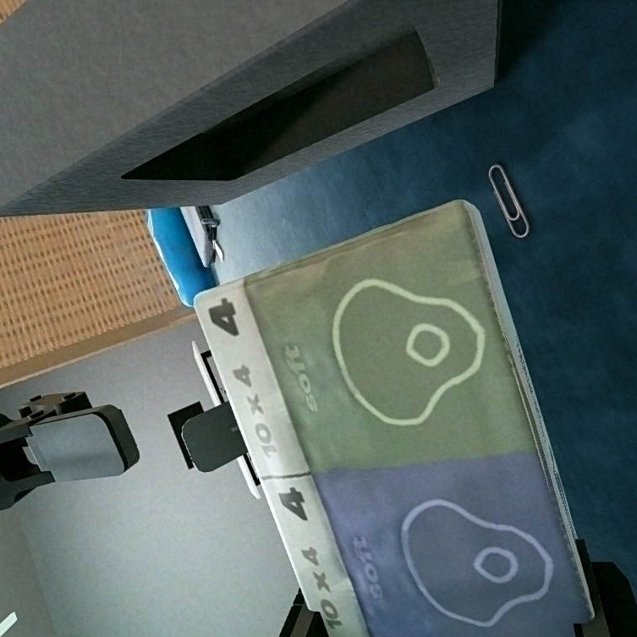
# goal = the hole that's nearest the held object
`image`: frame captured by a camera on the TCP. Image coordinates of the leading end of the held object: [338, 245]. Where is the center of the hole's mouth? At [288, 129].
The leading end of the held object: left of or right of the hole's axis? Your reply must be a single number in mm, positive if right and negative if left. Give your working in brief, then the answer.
Leading end at [338, 245], hole at [288, 129]
Gap along the axis ≈ 33.6 mm
Pushed straight in, it lands at [300, 124]
Its miss has a component of 12.3 px right
Scale that way ≈ 3.72 px/mm
Offset = 12.3 / 3.72 = 3.3 mm
=> 3.3
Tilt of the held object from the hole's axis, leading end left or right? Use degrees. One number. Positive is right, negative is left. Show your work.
Leading end at [338, 245]
50 mm back along its center line: [391, 407]
If it were straight, that would be at [388, 404]
The difference has a component of 2.0 px right
At about 3.34 px/mm, that's 2.0 / 3.34 = 0.6 mm
Its back end leans asin(0.6 / 50) = 1° that way, so its leading end points left
=> -1
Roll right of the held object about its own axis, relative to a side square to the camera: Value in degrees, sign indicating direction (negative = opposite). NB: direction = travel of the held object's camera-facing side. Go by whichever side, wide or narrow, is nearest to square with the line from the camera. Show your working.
Across its leading end, its midline runs from [237, 282] to [468, 197]
Square to the camera, that would run from [220, 286] to [463, 201]
So it's rolled about 20° left
=> -20
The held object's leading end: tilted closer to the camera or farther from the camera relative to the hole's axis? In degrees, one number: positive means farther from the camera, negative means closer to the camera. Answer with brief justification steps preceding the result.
If it were straight, the held object would be seen about 91° from end-on
It's seen about 87° from end-on
Its back end leans 91 - 87 = 4° closer to the camera, so its leading end points farther from the camera
=> 4
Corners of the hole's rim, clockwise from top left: [113, 178], [411, 18], [441, 85], [229, 182]
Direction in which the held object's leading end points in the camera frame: [-0.32, -0.94, -0.12]
